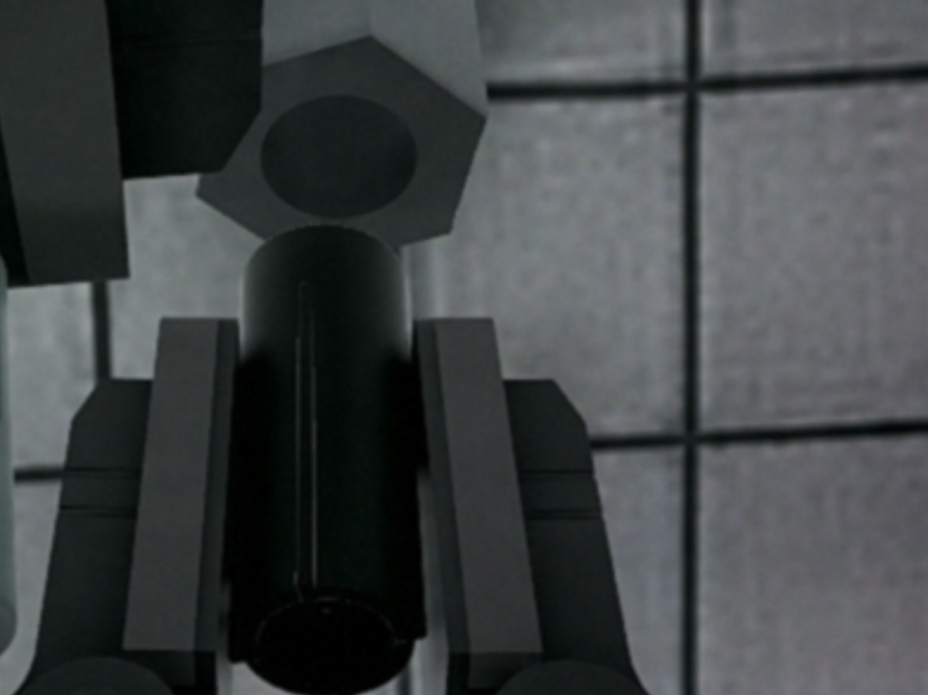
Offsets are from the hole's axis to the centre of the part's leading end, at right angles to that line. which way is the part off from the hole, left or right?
left

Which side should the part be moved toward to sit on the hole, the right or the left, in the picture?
right

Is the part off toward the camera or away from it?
toward

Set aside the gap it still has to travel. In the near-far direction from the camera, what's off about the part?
It's too near the camera.

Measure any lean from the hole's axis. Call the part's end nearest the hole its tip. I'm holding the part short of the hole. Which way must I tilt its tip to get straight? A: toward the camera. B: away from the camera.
A
